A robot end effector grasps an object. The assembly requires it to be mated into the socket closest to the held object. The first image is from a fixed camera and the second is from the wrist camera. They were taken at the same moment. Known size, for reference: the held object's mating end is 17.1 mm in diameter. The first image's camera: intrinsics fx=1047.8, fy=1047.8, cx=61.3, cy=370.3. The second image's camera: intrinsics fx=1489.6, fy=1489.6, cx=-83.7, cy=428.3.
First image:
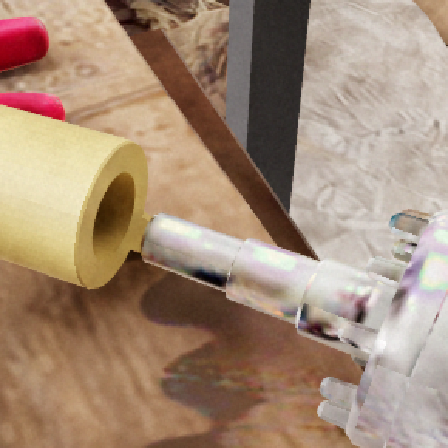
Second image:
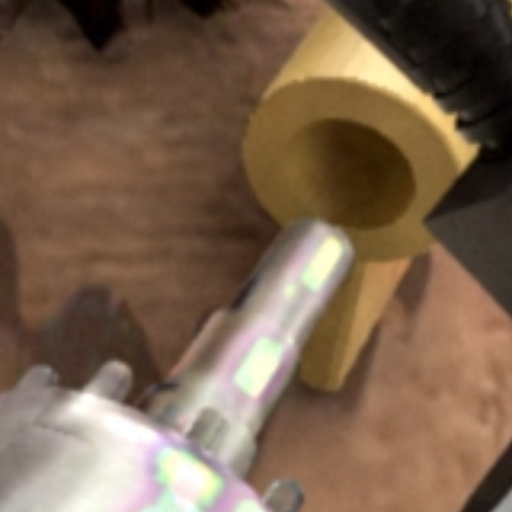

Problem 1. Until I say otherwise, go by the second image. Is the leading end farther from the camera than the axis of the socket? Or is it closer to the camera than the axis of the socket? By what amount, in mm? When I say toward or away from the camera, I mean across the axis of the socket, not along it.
8.8 mm farther

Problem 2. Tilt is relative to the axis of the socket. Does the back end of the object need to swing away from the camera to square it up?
No

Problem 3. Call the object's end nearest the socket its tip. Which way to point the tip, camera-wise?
Away from the camera.
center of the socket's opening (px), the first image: (114,216)
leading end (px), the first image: (149,235)
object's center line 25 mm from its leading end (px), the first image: (255,274)
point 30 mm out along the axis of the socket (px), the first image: (245,257)
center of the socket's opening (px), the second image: (348,175)
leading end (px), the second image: (320,244)
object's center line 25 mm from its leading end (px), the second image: (241,362)
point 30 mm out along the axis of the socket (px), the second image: (261,313)
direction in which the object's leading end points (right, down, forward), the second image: [0.55, -0.71, 0.44]
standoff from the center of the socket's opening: 5.7 mm
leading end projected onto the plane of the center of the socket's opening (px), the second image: (335,220)
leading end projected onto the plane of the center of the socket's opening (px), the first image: (126,228)
